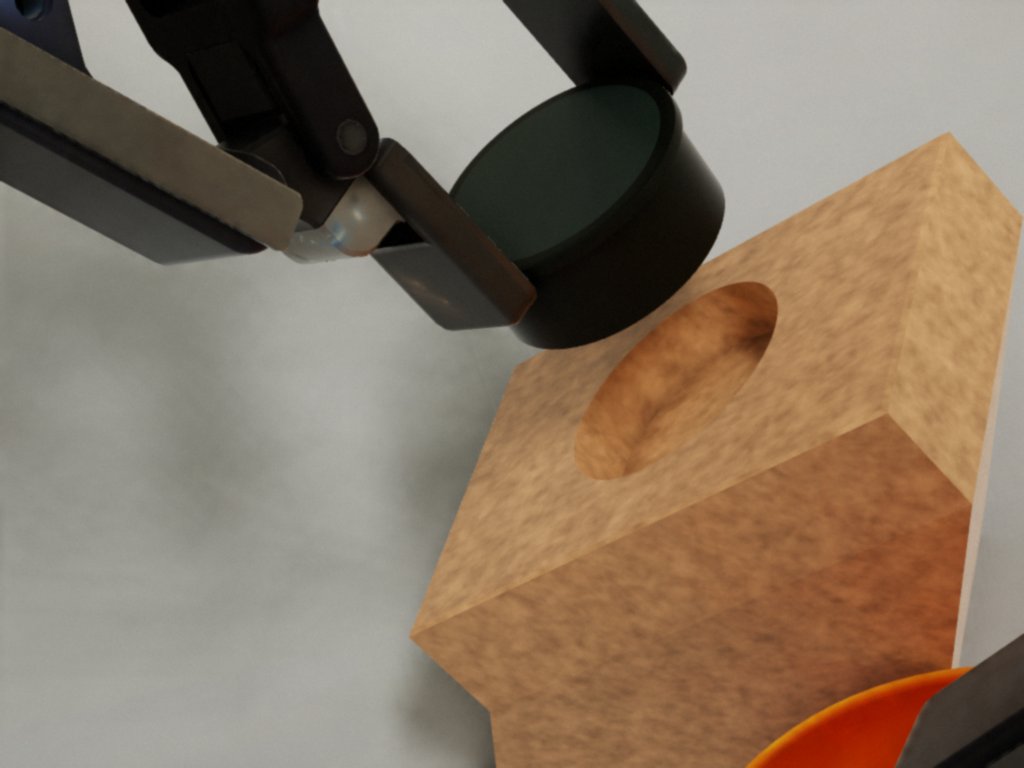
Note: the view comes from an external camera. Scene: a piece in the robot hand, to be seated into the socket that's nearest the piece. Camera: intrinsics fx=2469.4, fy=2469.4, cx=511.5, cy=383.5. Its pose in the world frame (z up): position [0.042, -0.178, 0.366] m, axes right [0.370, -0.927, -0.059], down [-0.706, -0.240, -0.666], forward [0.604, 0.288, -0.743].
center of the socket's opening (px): [673, 379]
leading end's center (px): [613, 254]
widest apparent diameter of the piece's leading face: 256 px
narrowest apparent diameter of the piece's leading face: 135 px
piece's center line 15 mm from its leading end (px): [567, 193]
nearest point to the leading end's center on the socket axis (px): [601, 304]
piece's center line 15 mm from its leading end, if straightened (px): [555, 194]
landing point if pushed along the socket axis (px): [683, 328]
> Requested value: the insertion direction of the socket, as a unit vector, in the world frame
[0.00, -0.67, -0.75]
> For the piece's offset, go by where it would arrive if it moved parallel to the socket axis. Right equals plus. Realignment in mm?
-7 mm
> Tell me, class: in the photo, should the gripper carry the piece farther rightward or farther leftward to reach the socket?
It should carry it farther leftward.
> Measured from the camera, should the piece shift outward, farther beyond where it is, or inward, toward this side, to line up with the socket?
Inward
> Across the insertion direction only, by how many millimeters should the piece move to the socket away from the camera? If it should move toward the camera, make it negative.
-13 mm
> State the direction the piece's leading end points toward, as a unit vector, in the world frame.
[0.06, -0.49, -0.87]
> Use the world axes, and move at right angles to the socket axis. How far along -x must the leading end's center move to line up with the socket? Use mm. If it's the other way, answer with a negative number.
14
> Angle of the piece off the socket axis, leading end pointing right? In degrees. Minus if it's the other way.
-6.0
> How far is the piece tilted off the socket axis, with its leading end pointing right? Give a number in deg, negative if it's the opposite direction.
-6.0
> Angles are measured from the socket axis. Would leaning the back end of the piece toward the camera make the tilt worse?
Yes
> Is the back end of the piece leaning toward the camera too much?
Yes
